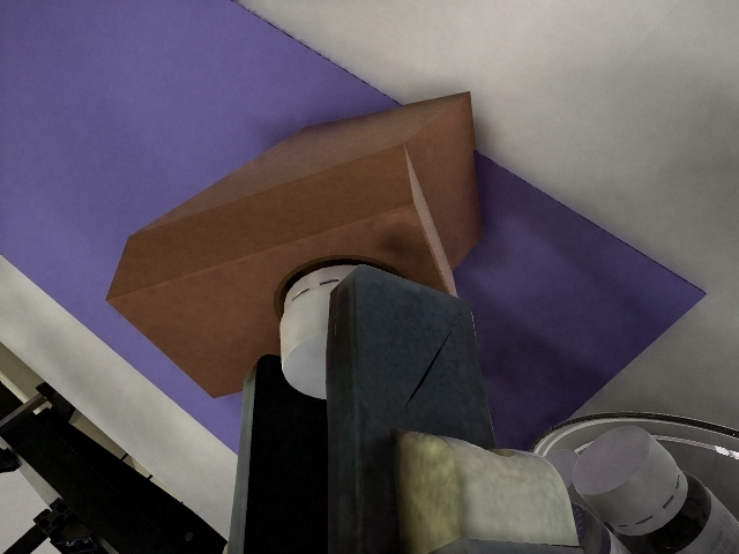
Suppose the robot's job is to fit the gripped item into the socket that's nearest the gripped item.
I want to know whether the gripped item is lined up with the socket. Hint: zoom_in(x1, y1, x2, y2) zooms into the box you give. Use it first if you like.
zoom_in(220, 180, 490, 450)
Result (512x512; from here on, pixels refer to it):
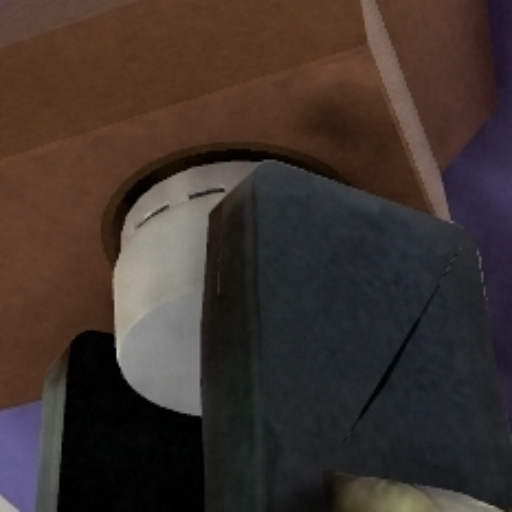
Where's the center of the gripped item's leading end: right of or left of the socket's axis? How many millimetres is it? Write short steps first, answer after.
Leading end at (233, 235), socket at (235, 237)
Gap along the axis ≈ 1.2 mm
Pushed straight in, it lands at (232, 226)
Its miss has a component of 2.1 px left
Scale that way ≈ 10.57 px/mm
Offset = 2.1 / 10.57 = 0.2 mm
Answer: Left, 0.2 mm
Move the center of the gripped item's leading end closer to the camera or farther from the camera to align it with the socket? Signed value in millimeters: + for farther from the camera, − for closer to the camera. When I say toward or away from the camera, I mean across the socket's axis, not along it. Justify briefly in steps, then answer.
Leading end at (233, 235), socket at (235, 237)
Gap along the axis ≈ 1.2 mm
Pushed straight in, it lands at (232, 226)
Its miss has a component of 11.2 px closer to the camera
Scale that way ≈ 6.95 px/mm
Offset = 11.2 / 6.95 = 1.6 mm
Answer: 1.6
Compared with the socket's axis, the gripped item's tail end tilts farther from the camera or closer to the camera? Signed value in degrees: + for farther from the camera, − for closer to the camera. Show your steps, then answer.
Leading end at (233, 235)
10 mm back along its center line: (240, 323)
If it were straight, that would be at (235, 321)
The difference has a component of 2.4 px farther from the camera
At about 6.86 px/mm, that's 2.4 / 6.86 = 0.3 mm
Its tail end leans asin(0.3 / 10) = 2° that way, so its leading end points closer to the camera
Answer: 2
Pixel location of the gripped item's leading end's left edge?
(121, 242)
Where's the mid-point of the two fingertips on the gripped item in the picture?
(235, 300)
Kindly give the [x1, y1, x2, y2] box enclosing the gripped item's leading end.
[121, 159, 342, 299]
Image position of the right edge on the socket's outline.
(357, 233)
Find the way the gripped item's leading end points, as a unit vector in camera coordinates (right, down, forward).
[-0.09, -0.74, 0.66]
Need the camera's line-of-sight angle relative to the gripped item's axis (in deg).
51°
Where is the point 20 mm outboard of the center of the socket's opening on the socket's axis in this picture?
(240, 419)
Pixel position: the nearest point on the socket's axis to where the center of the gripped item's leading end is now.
(235, 246)
